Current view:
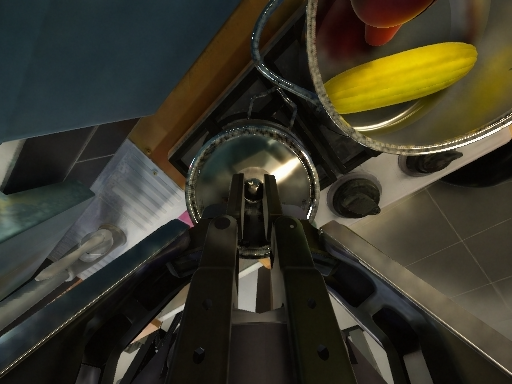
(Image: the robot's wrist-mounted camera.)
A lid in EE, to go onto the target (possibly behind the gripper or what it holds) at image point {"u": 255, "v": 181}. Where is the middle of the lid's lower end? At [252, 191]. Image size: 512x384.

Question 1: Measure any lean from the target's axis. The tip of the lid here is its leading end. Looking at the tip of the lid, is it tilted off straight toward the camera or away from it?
Away
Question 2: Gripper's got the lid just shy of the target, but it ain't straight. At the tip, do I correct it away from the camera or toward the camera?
Toward
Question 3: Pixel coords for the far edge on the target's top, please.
[243, 226]
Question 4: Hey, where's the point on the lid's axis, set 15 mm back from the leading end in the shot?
[253, 190]
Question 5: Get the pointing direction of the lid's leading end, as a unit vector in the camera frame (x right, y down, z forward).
[-0.03, 0.04, 1.00]
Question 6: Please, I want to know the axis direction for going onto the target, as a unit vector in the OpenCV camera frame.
[0.09, -0.40, 0.91]
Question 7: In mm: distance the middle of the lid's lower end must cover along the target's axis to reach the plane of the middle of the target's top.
Unclear from this far: roughly 13 to 29 mm. A closer look would help.
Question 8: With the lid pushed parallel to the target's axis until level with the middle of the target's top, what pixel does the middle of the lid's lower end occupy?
[255, 180]
